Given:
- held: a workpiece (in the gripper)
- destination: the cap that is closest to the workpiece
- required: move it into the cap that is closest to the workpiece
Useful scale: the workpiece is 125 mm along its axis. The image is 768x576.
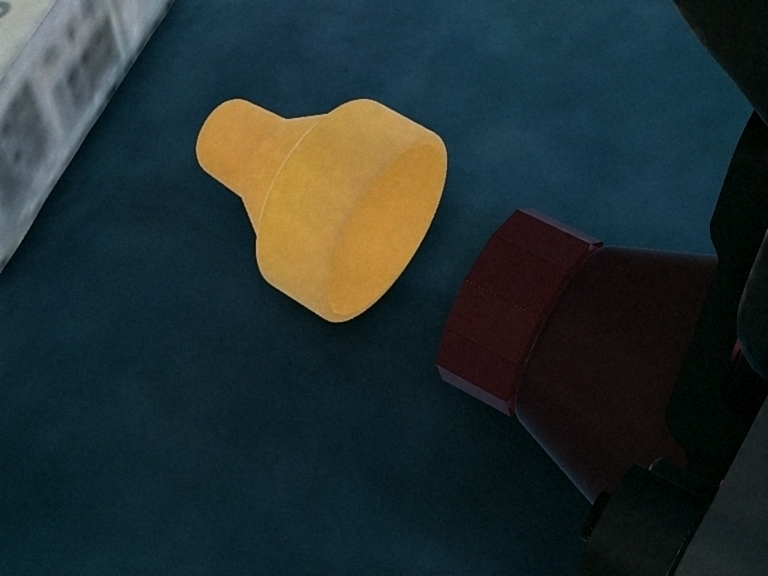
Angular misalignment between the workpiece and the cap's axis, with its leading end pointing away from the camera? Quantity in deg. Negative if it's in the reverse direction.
0
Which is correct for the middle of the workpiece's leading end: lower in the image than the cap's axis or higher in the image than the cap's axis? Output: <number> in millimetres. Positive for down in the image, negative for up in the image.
0.7
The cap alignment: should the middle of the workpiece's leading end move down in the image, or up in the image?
up
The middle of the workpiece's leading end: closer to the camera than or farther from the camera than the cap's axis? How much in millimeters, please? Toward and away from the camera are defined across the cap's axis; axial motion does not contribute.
farther, 1.4 mm
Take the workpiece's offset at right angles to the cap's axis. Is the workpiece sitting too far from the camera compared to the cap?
Yes
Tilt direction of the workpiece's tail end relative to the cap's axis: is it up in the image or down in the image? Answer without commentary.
up
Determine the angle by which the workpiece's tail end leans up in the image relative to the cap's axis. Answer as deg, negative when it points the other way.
3
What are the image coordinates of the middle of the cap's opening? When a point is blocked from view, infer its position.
[387, 231]
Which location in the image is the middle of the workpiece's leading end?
[487, 293]
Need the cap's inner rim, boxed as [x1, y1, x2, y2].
[328, 143, 442, 314]
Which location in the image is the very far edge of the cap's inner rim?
[415, 247]
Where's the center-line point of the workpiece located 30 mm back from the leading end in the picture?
[627, 365]
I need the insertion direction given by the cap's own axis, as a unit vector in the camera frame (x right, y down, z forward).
[-0.80, -0.49, 0.34]
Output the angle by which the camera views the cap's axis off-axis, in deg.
68°
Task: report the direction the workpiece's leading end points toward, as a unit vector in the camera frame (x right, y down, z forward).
[-0.83, -0.44, 0.34]
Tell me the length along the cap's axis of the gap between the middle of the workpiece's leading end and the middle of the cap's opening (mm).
24.0 mm
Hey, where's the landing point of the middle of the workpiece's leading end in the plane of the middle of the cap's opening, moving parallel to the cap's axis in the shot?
[387, 235]
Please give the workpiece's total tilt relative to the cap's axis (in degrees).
3°
